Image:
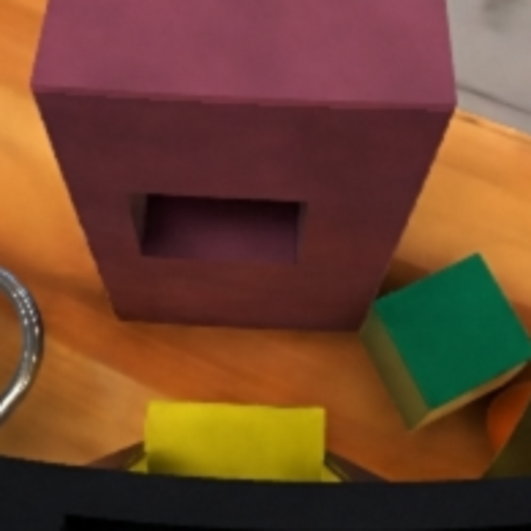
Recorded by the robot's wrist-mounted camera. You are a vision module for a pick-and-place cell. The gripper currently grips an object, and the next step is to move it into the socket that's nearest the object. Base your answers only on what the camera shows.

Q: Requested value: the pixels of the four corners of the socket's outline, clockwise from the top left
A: [125, 191], [308, 201], [297, 264], [141, 256]

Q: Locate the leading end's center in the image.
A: [238, 411]

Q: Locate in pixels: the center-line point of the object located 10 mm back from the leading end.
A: [235, 464]

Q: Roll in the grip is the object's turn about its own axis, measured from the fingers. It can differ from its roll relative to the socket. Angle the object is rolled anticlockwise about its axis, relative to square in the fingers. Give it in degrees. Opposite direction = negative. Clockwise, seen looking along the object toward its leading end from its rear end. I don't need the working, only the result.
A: 2

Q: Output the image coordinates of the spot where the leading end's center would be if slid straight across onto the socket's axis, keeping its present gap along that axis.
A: [207, 406]

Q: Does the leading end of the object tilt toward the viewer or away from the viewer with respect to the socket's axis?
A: toward

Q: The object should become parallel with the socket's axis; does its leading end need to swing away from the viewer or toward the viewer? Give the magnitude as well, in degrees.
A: 6 degrees away

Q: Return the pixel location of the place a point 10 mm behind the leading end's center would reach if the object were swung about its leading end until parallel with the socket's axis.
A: [235, 464]

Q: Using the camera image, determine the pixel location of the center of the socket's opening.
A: [217, 231]

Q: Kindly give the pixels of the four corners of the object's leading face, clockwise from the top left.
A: [146, 398], [325, 406], [315, 419], [164, 412]

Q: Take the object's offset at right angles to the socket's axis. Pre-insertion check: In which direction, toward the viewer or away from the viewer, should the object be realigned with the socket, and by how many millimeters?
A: Toward the viewer, 2 mm

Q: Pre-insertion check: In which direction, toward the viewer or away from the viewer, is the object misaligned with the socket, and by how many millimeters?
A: Away from the viewer, 2 mm

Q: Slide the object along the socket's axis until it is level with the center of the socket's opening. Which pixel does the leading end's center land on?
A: [246, 238]
